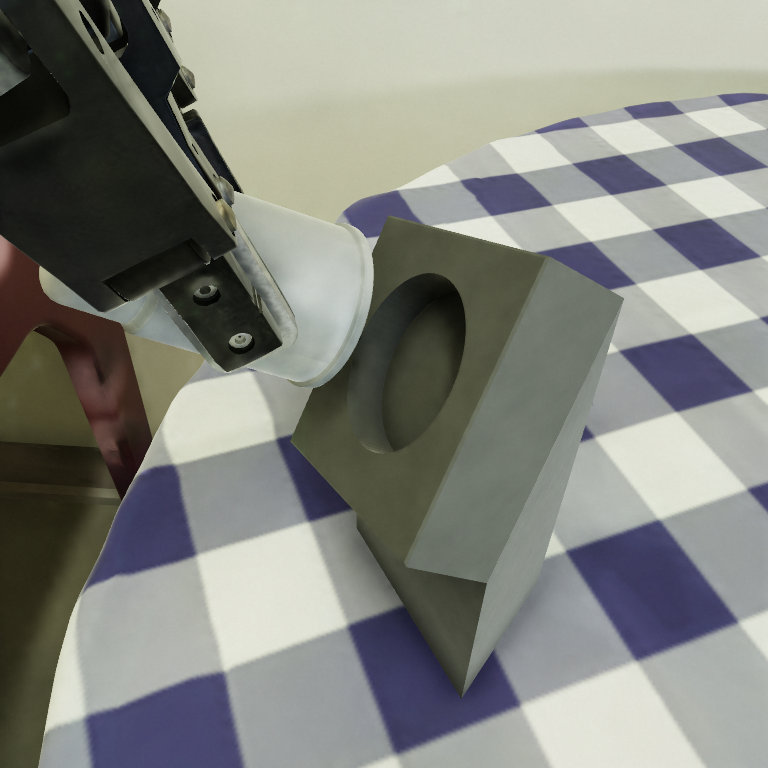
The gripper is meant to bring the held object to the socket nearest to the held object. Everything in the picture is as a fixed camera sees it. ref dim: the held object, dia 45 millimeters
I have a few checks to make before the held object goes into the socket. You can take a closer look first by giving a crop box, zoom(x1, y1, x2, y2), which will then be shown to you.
zoom(230, 140, 640, 550)
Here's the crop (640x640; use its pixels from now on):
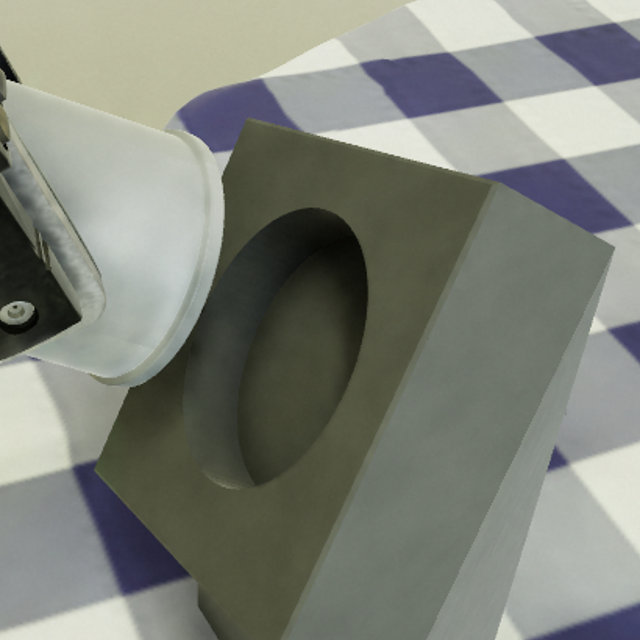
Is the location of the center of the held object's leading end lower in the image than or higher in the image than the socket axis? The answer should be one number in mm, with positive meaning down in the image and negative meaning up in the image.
-6
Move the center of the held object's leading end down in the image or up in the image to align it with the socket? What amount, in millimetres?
Down, 6 mm
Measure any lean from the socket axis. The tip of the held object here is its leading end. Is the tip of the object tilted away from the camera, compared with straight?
Yes
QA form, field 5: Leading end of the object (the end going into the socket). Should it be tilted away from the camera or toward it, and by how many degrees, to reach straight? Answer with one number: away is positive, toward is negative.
-3°
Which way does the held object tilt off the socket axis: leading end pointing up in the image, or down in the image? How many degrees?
Up, 4 degrees
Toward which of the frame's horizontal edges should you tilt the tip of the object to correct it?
Toward the bottom edge
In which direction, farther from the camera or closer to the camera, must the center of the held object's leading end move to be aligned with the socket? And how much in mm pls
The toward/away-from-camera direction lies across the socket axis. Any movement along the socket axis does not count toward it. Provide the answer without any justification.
Closer, 20 mm
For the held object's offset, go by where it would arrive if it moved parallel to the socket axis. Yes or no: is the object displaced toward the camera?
No
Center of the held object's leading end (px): [147, 260]
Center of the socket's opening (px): [267, 346]
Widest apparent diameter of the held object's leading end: 263 px
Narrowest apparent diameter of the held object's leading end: 127 px
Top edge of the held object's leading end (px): [187, 133]
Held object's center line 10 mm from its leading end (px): [97, 244]
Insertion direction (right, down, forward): [0.79, 0.29, 0.53]
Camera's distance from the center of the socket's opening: 19.0 cm
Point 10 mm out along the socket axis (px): [218, 327]
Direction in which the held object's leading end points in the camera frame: [0.80, 0.20, 0.57]
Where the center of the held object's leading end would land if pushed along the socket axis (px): [222, 290]
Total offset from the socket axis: 21 mm
